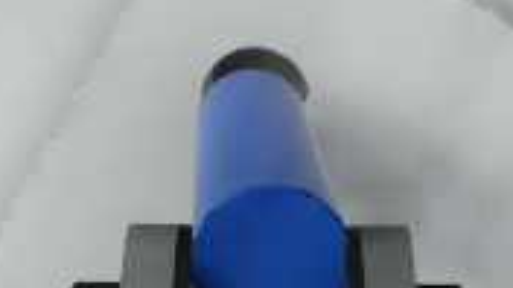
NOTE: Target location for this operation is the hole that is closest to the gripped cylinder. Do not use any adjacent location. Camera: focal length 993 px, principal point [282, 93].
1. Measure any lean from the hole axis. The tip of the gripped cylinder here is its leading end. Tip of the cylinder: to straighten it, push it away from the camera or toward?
Toward

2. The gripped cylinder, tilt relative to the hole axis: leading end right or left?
Left

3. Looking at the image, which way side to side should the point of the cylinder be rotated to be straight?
Right

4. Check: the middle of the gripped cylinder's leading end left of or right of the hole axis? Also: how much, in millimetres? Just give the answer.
Right, 0.2 mm

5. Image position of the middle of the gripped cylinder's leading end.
[250, 121]

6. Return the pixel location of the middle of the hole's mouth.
[255, 99]

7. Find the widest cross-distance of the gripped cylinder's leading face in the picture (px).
110 px

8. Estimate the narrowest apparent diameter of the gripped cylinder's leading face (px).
104 px

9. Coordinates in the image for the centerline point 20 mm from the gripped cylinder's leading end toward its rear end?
[257, 166]

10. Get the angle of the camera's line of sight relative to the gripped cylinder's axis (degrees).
17°

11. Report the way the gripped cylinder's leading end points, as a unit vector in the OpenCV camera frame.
[-0.07, -0.25, 0.96]

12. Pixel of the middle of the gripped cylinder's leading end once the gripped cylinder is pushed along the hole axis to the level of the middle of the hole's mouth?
[256, 99]

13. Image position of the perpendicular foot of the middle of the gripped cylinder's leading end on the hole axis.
[249, 121]
